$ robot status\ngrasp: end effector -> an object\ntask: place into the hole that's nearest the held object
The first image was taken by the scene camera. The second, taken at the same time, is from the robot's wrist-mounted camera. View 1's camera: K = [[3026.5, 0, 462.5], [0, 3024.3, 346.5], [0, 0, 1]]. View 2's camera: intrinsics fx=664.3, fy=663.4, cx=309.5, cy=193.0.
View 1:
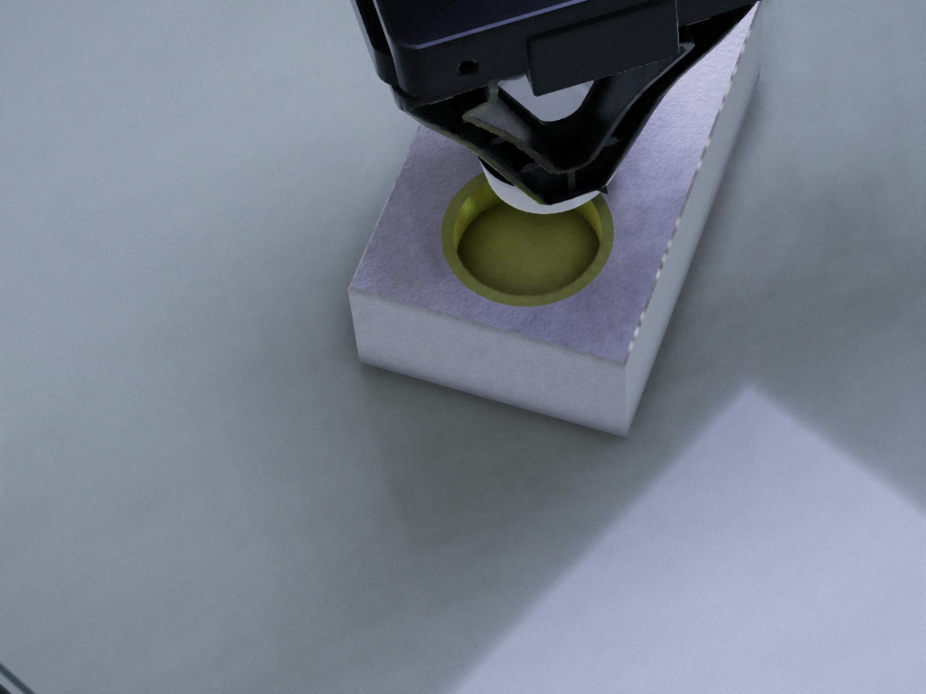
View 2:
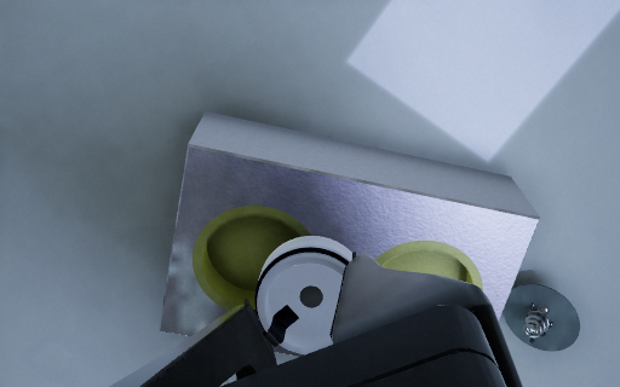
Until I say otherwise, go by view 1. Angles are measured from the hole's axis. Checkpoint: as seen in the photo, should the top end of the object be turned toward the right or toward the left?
right
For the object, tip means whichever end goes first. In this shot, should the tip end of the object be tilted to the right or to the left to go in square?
It should be tilted to the left.
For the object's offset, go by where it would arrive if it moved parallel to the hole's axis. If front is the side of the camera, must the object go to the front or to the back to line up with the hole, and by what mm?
To the front, 14 mm.
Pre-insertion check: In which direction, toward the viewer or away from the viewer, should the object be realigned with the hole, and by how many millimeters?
Toward the viewer, 14 mm
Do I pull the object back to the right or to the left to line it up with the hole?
left
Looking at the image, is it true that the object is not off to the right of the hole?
No
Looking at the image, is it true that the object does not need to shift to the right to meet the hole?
Yes
